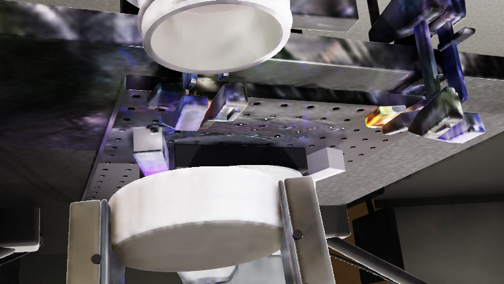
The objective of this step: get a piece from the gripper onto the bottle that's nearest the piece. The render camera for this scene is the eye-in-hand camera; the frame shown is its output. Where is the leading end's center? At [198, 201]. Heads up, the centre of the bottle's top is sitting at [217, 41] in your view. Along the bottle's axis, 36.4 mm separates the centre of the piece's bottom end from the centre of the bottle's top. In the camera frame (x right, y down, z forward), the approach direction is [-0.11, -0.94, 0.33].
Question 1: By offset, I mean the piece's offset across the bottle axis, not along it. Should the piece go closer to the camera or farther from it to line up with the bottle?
Closer
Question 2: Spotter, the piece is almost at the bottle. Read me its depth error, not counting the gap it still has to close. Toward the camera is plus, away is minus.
-7.6 mm
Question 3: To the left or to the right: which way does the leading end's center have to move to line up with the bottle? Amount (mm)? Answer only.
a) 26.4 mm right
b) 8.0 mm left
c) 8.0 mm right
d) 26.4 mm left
c
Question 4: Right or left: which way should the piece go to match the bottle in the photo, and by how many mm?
Right, 8.0 mm
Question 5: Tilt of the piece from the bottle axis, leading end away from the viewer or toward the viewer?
away
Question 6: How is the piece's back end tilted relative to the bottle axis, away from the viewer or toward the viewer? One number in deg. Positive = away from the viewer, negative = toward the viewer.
-6
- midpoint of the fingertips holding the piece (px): [197, 205]
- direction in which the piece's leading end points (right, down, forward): [-0.12, -0.89, 0.43]
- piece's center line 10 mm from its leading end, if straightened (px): [201, 245]
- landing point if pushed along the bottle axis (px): [185, 59]
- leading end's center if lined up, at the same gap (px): [233, 189]
